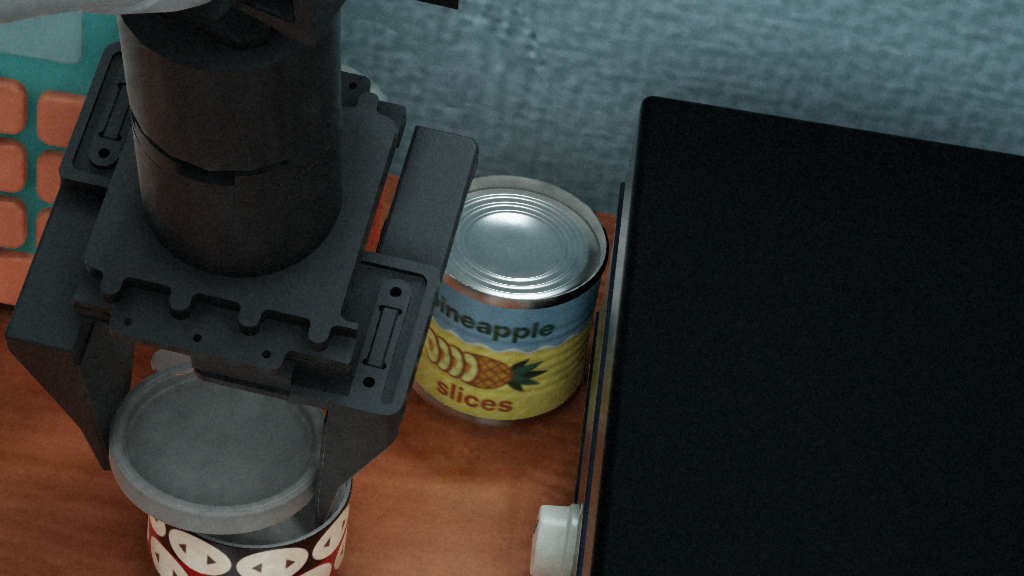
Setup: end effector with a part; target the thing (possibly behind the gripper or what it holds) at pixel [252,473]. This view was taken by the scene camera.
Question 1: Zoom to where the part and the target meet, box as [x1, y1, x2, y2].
[0, 36, 540, 576]
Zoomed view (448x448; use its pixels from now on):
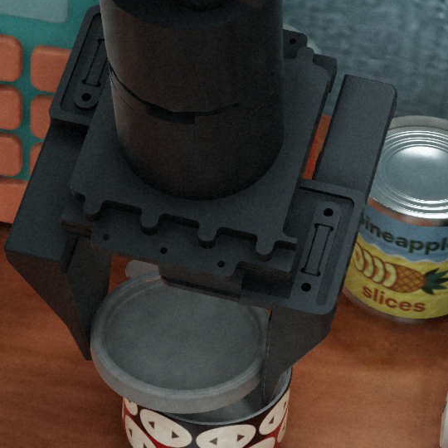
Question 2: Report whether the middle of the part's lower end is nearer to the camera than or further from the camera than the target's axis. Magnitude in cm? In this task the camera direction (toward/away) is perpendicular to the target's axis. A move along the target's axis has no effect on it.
nearer, 0.46 cm
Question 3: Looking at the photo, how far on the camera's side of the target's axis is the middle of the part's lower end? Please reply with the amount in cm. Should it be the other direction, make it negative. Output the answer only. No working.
0.46
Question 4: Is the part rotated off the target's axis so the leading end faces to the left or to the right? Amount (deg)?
right, 0.8 degrees
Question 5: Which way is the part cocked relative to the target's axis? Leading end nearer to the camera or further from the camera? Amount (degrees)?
nearer, 0.5 degrees
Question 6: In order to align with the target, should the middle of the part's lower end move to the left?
no
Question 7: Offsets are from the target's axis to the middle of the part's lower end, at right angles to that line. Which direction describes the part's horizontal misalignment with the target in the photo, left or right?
Left
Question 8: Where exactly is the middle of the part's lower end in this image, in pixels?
(182, 347)
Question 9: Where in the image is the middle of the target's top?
(209, 362)
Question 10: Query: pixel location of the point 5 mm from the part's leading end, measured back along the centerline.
(182, 337)
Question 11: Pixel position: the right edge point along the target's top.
(293, 368)
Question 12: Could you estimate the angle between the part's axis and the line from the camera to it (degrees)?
44.1 degrees
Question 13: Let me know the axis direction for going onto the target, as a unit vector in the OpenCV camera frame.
[-0.12, 0.73, 0.67]
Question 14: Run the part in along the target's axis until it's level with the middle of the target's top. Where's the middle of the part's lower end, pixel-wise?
(180, 369)
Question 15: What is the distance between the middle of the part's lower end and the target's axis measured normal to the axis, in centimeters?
1.14 cm
